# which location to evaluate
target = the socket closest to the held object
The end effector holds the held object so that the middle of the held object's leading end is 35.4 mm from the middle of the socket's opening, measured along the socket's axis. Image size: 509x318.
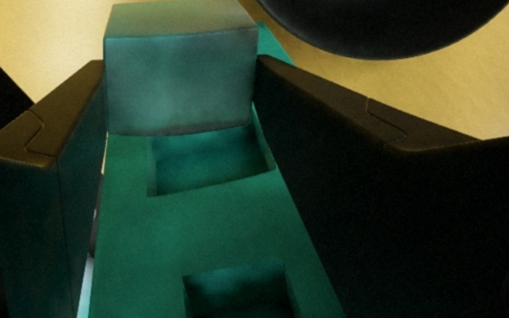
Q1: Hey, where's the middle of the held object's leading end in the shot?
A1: (175, 105)

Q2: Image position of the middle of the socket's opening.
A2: (204, 147)

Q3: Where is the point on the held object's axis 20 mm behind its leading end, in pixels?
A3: (174, 45)

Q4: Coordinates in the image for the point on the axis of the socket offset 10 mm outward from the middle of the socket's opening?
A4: (199, 126)

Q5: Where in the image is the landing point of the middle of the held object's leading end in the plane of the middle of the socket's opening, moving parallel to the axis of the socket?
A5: (197, 192)

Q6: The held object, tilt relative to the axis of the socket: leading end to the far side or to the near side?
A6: near side

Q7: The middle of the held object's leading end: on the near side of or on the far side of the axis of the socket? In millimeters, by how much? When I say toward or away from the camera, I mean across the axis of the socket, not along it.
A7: 21 mm to the near side

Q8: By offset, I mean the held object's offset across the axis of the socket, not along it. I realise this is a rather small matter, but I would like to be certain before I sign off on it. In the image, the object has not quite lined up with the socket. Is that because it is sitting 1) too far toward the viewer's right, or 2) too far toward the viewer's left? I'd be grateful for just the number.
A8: 2

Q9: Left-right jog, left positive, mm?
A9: -6 mm

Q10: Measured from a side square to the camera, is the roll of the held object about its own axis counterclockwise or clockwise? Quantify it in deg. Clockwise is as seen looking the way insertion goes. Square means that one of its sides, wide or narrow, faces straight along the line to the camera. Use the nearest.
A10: 5 degrees counterclockwise
